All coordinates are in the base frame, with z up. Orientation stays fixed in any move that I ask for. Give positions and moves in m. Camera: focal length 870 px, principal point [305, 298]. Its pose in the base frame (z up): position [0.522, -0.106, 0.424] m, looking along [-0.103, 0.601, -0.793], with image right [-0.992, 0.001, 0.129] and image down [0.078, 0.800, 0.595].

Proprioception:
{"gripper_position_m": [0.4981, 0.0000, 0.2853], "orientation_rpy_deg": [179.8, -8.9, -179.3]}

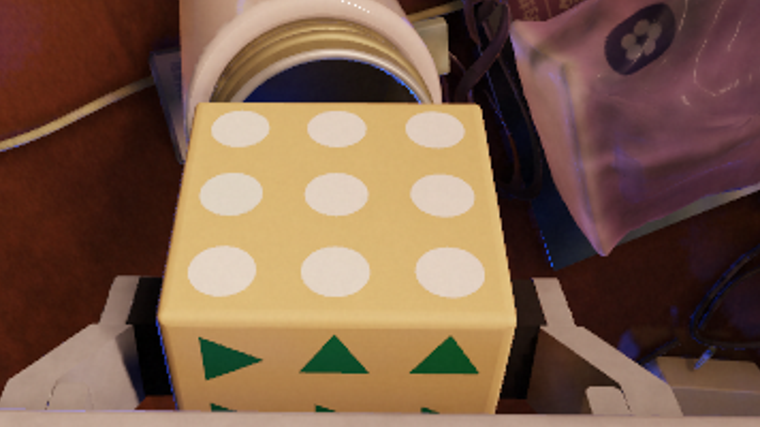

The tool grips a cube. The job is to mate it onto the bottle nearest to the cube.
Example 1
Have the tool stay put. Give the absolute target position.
[0.4981, 0.0000, 0.2853]
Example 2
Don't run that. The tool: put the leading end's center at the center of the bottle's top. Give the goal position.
[0.4982, -0.0045, 0.2739]
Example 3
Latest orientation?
[179.8, -8.9, -179.3]
